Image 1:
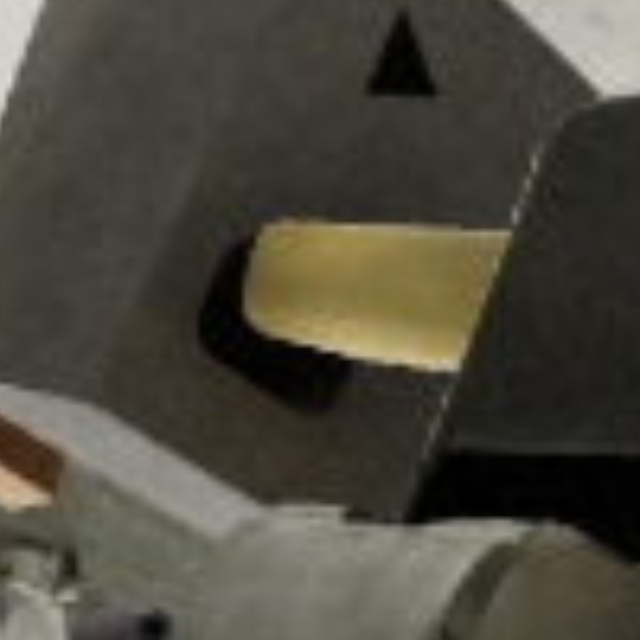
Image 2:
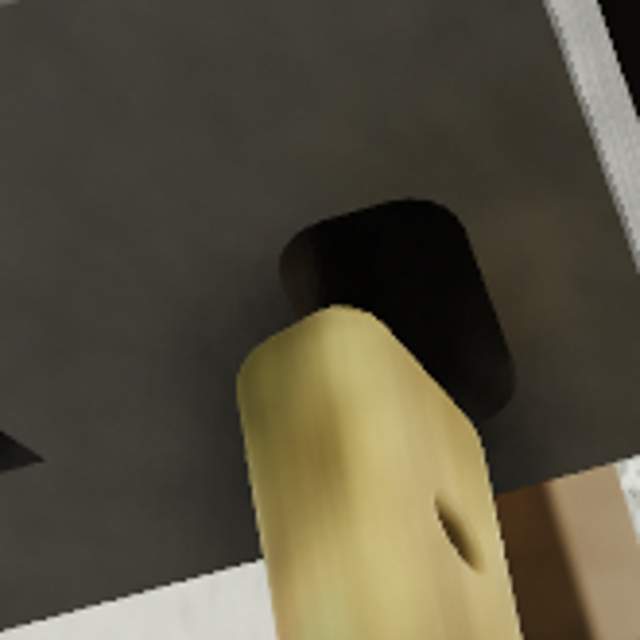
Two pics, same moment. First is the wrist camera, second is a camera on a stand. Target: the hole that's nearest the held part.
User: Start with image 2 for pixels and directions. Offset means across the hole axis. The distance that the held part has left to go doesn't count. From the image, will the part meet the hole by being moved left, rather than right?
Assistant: No
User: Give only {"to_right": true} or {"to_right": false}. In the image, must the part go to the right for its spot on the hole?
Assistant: {"to_right": true}
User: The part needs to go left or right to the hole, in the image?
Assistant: Right
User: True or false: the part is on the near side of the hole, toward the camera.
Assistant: False
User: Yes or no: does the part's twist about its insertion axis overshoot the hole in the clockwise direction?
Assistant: No
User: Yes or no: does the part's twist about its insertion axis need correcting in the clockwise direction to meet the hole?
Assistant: Yes
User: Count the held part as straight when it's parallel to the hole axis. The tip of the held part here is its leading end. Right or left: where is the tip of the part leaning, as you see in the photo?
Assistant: left
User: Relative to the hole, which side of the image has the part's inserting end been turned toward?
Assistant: Left
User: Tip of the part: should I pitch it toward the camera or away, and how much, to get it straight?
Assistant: Away, 3°
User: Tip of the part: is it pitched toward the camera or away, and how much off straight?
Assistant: Toward, 3°
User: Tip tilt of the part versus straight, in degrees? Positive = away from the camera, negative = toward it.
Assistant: -3°
